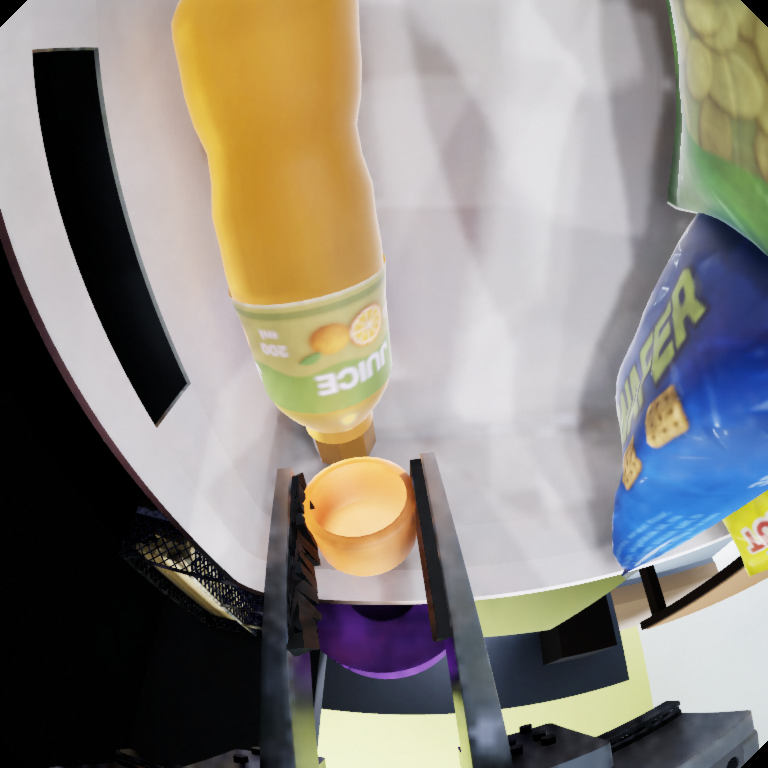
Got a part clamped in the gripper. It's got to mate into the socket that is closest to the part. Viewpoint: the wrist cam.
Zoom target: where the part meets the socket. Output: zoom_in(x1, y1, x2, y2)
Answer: zoom_in(200, 440, 450, 690)
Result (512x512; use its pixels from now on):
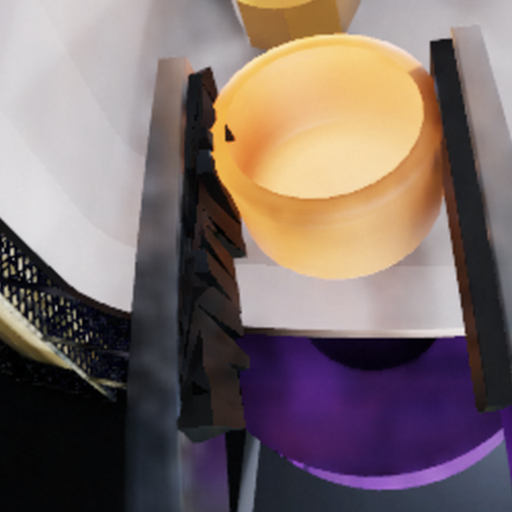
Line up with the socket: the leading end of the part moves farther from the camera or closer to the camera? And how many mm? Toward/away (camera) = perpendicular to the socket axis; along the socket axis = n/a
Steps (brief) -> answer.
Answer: Leading end at (343, 196), socket at (373, 299)
Gap along the axis ≈ 53.4 mm
Pushed straight in, it lands at (373, 309)
Its miss has a component of 9.8 px closer to the camera
Scale that way ≈ 4.31 px/mm
Offset = 9.8 / 4.31 = 2.3 mm
Answer: Farther, 2.3 mm
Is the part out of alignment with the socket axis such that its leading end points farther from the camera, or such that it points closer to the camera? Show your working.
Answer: Leading end at (343, 196)
10 mm back along its center line: (333, 157)
If it were straight, that would be at (334, 163)
The difference has a component of 7.0 px farther from the camera
At about 6.08 px/mm, that's 7.0 / 6.08 = 1.2 mm
Its back end leans asin(1.2 / 10) = 7° that way, so its leading end points closer to the camera
Answer: Closer
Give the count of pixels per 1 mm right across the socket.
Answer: 4.8
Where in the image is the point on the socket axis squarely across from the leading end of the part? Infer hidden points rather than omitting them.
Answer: (343, 183)
